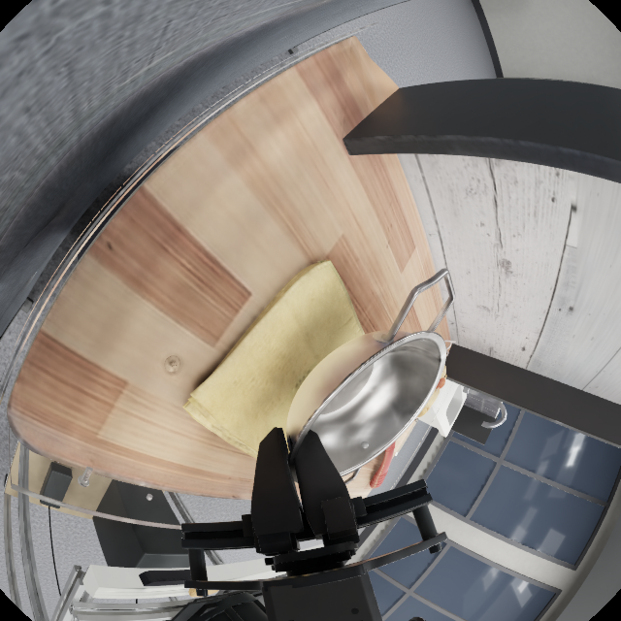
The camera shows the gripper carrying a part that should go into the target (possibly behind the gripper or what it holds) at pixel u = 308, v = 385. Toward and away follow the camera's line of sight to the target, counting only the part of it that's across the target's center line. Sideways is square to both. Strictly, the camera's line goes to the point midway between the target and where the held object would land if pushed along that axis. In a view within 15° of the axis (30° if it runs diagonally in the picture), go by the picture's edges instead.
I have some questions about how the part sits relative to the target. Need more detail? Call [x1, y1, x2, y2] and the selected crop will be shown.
[150, 150, 490, 490]
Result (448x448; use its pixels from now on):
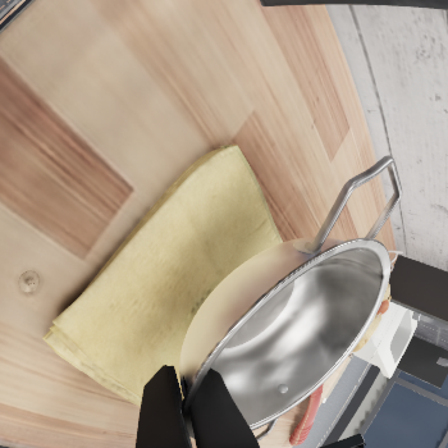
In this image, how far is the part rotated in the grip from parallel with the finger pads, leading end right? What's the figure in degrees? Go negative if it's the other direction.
-21
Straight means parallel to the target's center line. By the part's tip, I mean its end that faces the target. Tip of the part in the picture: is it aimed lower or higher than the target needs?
higher
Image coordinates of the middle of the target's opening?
(208, 309)
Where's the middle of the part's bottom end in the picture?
(251, 306)
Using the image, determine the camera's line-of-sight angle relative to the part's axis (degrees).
59
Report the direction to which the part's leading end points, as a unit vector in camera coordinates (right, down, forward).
[-0.53, -0.47, 0.71]
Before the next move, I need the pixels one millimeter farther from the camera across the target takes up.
1.4
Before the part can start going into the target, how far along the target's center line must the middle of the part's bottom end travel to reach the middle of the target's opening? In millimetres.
17.4 mm
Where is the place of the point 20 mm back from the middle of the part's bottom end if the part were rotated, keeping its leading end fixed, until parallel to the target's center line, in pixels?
(290, 327)
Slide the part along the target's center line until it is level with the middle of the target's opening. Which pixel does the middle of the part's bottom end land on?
(220, 289)
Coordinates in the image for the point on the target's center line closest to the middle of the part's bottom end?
(237, 328)
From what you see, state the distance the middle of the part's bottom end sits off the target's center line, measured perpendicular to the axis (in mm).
10.2
